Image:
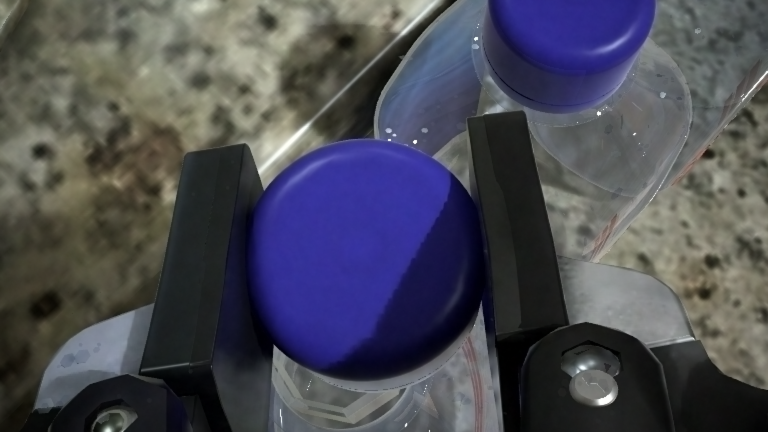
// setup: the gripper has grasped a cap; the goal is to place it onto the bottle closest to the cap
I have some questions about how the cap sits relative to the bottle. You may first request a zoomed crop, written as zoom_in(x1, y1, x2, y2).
zoom_in(180, 42, 570, 432)
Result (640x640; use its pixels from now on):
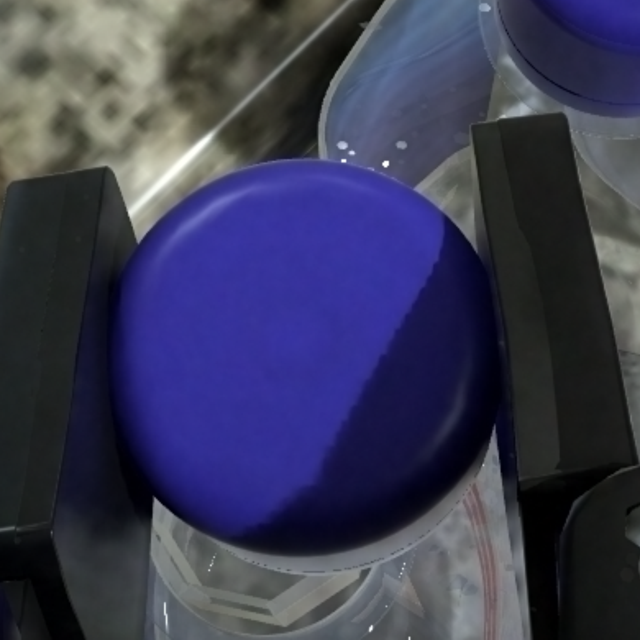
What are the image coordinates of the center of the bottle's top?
[252, 490]
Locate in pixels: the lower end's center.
[318, 396]
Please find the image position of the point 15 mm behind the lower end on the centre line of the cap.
[303, 357]
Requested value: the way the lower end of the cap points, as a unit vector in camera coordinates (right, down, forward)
[0.06, 0.27, 0.96]
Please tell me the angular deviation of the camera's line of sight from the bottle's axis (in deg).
10
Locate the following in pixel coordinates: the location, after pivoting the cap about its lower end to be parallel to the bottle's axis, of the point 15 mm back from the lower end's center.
[309, 354]
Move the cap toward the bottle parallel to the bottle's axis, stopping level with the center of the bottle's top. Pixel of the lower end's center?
[327, 441]
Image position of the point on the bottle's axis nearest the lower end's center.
[230, 453]
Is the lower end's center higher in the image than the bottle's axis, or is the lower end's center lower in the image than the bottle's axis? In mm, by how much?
5 mm higher
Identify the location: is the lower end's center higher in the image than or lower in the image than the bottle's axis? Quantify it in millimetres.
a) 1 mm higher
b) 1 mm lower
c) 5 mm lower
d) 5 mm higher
d
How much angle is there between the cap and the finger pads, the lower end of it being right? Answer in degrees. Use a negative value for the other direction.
-1
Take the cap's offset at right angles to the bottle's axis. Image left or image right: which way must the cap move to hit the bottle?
Image left
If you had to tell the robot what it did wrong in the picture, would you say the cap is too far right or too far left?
I'd say it's too far right.
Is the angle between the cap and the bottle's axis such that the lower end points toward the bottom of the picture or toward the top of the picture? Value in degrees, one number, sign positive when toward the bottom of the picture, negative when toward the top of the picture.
-1
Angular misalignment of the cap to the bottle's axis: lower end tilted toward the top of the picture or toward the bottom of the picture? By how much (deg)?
1° up
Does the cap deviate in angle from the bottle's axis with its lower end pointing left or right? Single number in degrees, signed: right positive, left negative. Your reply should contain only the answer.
2
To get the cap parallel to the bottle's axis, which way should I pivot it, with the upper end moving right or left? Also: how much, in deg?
2° right
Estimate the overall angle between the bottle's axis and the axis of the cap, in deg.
2
